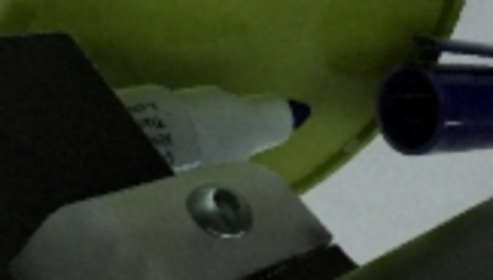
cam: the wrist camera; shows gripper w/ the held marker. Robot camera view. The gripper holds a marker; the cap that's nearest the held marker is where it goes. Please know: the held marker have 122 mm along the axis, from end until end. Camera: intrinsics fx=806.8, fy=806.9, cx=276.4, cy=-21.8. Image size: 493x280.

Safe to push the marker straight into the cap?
Not yet. Swing the marker's back end 8° up in the image and 7° away from the camera, pivoting on its leading end. Then guide it straight in.
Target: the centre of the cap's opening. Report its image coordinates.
[408, 108]
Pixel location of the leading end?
[308, 110]
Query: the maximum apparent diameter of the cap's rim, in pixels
80 px
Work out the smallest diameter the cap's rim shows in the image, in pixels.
61 px
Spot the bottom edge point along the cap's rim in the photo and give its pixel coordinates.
[410, 149]
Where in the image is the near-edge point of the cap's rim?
[440, 107]
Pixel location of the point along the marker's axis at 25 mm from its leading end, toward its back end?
[179, 140]
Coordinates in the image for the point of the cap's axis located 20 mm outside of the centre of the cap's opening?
[321, 110]
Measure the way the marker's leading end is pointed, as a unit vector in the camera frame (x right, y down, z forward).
[0.67, -0.03, 0.74]
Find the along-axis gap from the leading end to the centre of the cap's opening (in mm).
23.0 mm
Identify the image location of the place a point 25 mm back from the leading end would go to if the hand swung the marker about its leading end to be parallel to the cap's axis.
[164, 114]
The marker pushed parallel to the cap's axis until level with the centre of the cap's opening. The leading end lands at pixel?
[409, 108]
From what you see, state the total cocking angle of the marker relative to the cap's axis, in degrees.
10°
